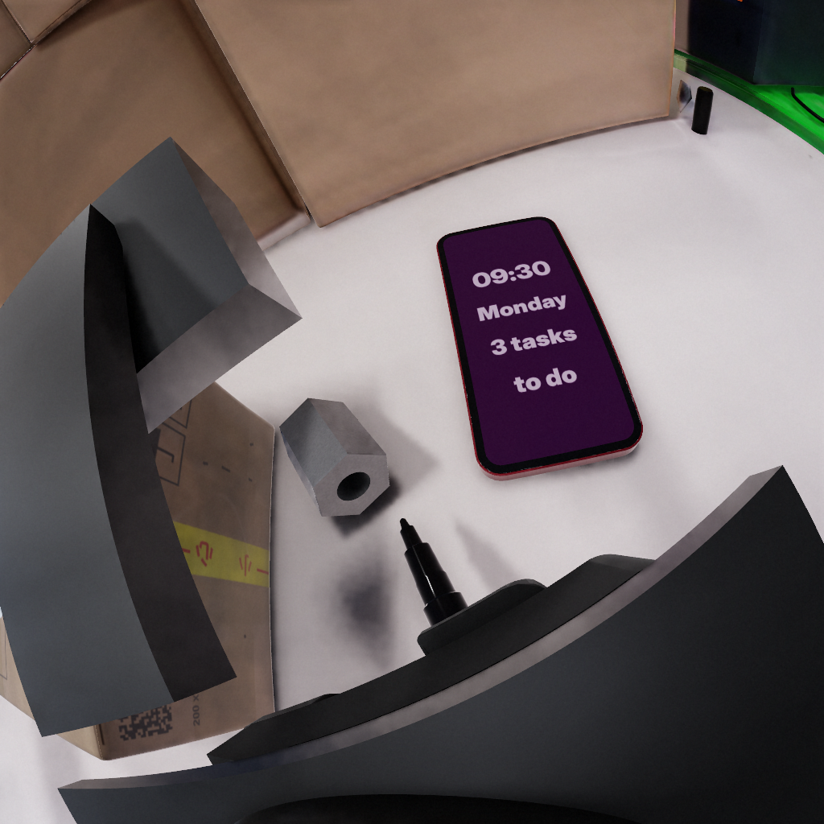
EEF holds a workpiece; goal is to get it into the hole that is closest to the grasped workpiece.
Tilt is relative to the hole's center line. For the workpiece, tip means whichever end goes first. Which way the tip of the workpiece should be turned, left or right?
It should be turned to the left.
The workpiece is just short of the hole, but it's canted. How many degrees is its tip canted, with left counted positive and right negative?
-11°
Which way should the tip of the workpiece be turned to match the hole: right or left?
Left
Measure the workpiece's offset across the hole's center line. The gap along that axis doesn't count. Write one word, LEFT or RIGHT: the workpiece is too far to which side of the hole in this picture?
RIGHT
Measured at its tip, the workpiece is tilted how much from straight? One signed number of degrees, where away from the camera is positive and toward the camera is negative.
-2°
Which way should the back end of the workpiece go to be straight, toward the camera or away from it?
Toward the camera, by 2°.
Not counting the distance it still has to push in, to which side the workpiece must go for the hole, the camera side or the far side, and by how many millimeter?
To the camera side, 5.6 mm.
